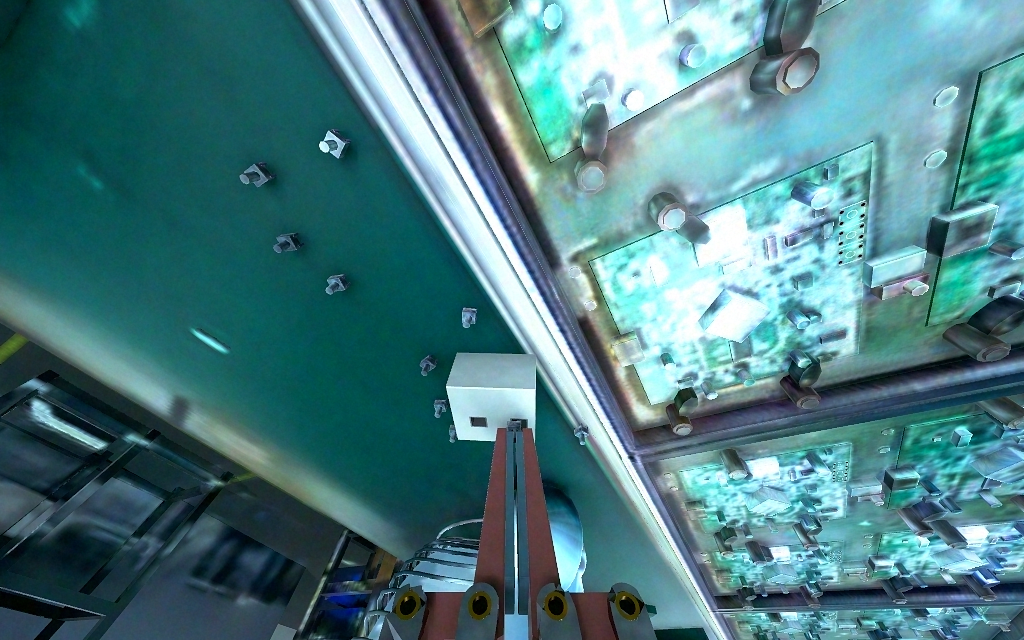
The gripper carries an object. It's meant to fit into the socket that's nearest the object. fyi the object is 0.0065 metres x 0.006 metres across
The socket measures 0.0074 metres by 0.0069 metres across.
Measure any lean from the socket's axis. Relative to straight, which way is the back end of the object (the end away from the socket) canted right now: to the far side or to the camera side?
Camera side

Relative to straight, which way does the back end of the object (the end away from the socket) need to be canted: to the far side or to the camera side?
Far side

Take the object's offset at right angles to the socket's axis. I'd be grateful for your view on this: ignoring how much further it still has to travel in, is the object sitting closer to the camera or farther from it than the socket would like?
closer

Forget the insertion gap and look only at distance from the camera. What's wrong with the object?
Too close to the camera.

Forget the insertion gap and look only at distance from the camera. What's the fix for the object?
Move it away from the camera.

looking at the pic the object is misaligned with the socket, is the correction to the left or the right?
to the right

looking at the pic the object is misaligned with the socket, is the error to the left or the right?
to the left

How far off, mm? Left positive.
2.1 mm
